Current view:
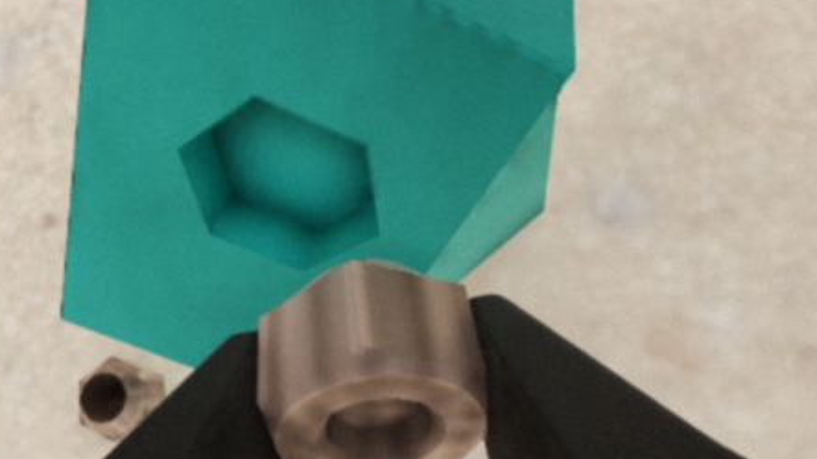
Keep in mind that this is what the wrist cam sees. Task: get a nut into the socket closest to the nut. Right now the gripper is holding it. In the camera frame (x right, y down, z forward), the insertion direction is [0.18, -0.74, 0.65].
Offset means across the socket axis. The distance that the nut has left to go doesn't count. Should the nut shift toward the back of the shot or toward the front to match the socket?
Toward the back
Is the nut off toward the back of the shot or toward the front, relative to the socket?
Toward the front
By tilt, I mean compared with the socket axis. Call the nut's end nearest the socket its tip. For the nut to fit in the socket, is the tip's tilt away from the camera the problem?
Yes
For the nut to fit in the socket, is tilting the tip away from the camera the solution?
No
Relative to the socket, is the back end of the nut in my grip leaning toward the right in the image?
Yes
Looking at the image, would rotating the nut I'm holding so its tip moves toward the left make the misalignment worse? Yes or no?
Yes
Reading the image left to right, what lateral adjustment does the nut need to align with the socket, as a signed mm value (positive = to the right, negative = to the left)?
-13 mm
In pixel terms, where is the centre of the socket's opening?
(281, 193)
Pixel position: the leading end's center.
(365, 304)
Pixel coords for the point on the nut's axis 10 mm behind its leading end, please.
(374, 384)
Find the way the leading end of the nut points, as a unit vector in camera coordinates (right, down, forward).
[-0.08, -0.74, 0.66]
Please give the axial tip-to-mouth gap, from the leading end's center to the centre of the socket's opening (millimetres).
20
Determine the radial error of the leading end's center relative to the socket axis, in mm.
15
